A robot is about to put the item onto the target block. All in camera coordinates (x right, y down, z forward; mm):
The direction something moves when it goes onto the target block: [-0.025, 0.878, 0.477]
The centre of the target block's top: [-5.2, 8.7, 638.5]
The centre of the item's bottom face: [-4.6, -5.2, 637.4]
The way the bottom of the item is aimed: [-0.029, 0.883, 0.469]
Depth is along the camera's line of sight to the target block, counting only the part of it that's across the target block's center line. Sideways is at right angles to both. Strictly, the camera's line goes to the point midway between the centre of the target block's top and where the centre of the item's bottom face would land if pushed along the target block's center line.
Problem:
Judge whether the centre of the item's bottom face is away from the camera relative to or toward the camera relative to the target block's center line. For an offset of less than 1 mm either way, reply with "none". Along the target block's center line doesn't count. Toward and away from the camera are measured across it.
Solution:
Away

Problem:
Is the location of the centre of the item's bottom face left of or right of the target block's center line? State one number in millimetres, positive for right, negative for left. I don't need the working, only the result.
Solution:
+0.3

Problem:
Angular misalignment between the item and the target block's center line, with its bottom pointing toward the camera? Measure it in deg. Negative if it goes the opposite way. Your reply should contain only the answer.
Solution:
+1

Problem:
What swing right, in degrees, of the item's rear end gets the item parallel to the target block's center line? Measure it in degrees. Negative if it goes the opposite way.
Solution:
0
